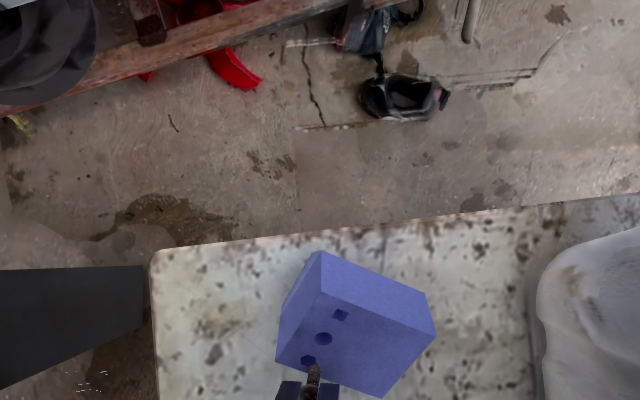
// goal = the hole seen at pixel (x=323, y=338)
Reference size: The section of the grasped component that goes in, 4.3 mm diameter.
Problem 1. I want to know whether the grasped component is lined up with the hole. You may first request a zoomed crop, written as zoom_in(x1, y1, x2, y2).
zoom_in(250, 300, 350, 400)
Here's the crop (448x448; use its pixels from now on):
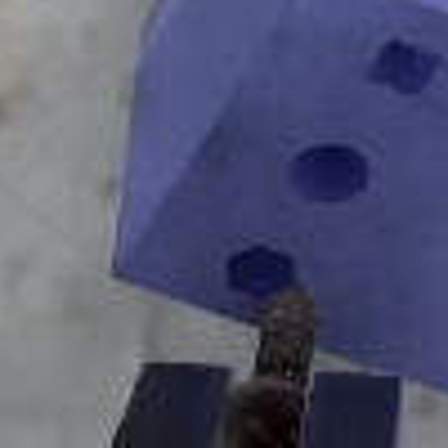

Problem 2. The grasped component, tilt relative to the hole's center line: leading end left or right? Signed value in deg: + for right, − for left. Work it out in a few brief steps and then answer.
Leading end at [295, 287]
10 mm back along its center line: [278, 382]
If it were straight, that would be at [293, 394]
The difference has a component of 14.9 px left
At about 13.34 px/mm, that's 14.9 / 13.34 = 1.1 mm
Its tail end leans asin(1.1 / 10) = 6° that way, so its leading end points right
Answer: 6

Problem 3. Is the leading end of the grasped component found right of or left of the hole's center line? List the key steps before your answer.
Leading end at [295, 287], hole at [329, 174]
Gap along the axis ≈ 3.1 mm
Pushed straight in, it lands at [295, 256]
Its miss has a component of 32.7 px left
Scale that way ≈ 12.55 px/mm
Offset = 32.7 / 12.55 = 2.6 mm
Answer: Left

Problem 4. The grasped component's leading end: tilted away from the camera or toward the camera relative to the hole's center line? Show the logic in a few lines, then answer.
Leading end at [295, 287]
10 mm back along its center line: [278, 382]
If it were straight, that would be at [293, 394]
The difference has a component of 10.4 px toward the camera
At about 8.92 px/mm, that's 10.4 / 8.92 = 1.2 mm
Its tail end leans asin(1.2 / 10) = 7° that way, so its leading end points away from the camera
Answer: Away

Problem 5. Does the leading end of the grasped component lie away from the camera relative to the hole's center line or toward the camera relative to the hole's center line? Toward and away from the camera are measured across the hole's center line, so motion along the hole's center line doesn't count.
Away

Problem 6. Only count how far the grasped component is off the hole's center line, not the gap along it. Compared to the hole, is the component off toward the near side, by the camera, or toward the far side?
Toward the far side, 9.3 mm.

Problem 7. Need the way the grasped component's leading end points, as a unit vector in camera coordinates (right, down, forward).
[0.12, -0.38, 0.92]

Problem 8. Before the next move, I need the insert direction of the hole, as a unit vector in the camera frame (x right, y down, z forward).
[0.01, -0.49, 0.87]

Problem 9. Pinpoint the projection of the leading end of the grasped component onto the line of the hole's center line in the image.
[329, 204]
